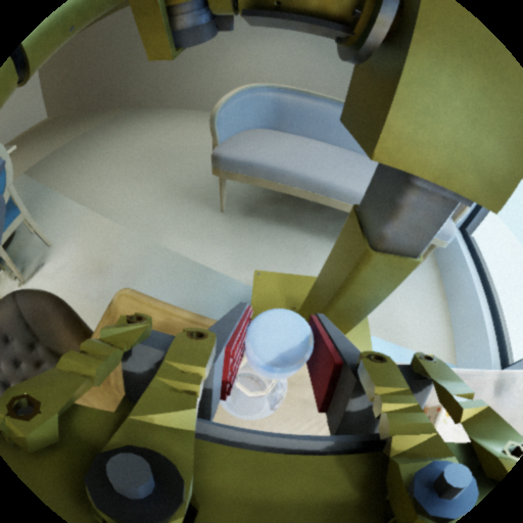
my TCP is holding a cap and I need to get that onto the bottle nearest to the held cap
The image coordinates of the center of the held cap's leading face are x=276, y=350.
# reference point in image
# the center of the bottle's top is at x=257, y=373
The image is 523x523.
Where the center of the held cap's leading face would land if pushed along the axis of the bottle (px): x=271, y=357
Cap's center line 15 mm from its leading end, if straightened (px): x=281, y=342

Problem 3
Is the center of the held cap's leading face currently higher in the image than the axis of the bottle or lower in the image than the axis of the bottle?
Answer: Higher

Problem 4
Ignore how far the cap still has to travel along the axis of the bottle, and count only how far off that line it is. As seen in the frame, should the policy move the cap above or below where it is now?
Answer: Below
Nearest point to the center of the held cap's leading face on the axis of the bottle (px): x=260, y=368
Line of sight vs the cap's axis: 15°

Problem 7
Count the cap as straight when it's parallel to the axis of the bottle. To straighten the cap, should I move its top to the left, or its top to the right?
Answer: Top to the right
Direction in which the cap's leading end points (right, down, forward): [-0.03, 0.60, 0.80]

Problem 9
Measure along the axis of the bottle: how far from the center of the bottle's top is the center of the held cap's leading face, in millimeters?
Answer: Hard to tell from nearly end-on: about 4 to 19 mm. A side view would settle it.
